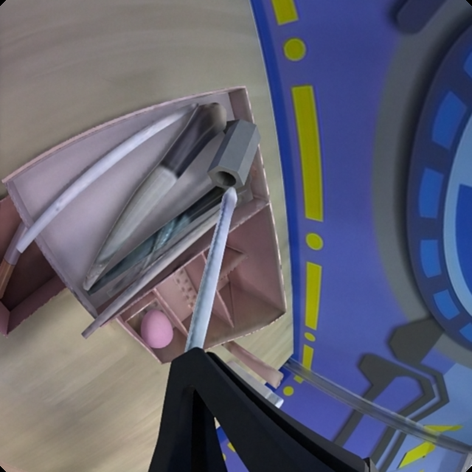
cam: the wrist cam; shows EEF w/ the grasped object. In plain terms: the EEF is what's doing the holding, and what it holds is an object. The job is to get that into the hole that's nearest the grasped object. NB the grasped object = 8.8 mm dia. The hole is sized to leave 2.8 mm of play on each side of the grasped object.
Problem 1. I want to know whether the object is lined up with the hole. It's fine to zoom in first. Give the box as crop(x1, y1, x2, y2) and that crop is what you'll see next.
crop(190, 160, 290, 260)
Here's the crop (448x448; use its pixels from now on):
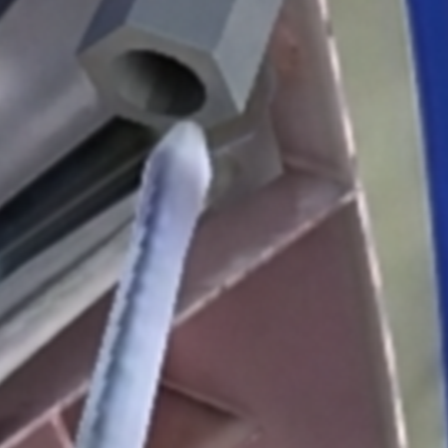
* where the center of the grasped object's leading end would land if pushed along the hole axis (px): (195, 113)
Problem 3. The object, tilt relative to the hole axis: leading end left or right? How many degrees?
4 deg left
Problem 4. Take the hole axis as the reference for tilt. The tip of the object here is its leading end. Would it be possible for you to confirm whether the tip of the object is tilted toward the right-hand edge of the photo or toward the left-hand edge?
It is tilted toward the left-hand edge.
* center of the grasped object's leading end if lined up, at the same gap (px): (150, 101)
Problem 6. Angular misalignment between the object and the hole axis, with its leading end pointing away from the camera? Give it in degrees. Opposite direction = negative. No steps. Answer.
+13
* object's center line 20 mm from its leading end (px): (161, 236)
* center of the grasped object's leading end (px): (188, 131)
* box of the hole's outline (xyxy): [108, 49, 206, 116]
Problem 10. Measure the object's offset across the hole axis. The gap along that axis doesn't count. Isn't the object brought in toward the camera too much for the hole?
No
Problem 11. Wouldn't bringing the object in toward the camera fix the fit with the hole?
Yes
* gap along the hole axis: 0.32 cm
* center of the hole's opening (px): (157, 84)
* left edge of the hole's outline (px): (108, 65)
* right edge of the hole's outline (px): (206, 103)
